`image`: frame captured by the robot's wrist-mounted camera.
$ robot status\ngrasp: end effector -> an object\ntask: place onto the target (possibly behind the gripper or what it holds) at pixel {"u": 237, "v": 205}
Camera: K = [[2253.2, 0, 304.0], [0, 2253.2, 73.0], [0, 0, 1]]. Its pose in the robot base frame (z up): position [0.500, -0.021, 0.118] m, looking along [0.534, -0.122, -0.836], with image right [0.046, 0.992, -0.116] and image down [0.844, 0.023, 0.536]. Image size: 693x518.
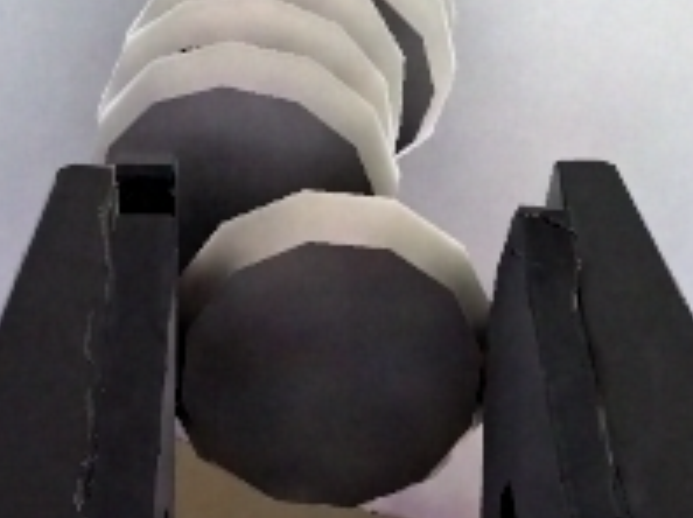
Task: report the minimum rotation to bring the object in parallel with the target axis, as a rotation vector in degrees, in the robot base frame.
[8, 11, 0]
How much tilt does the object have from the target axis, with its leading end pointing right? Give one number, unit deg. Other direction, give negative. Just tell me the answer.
-6
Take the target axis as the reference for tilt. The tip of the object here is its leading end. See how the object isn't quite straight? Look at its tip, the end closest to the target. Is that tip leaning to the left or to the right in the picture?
Left
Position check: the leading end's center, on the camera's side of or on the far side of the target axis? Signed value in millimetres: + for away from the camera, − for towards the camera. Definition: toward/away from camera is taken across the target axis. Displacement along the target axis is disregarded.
0.5
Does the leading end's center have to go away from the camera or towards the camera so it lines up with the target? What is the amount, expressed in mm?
Towards, 0.5 mm
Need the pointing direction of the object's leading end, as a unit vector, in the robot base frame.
[0.19, -0.14, -0.97]
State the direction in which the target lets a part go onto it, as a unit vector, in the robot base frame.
[0.00, 0.00, -1.00]
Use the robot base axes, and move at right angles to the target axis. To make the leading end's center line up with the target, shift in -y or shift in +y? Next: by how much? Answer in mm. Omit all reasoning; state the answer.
-y, 5.5 mm
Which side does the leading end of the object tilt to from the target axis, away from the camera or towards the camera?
Away
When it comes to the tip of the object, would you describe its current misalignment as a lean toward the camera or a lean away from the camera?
Away
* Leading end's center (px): [328, 332]
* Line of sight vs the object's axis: 28°
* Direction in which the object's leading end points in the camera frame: [-0.02, -0.36, 0.93]
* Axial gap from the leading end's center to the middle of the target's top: 8.0 mm
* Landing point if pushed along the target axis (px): [345, 234]
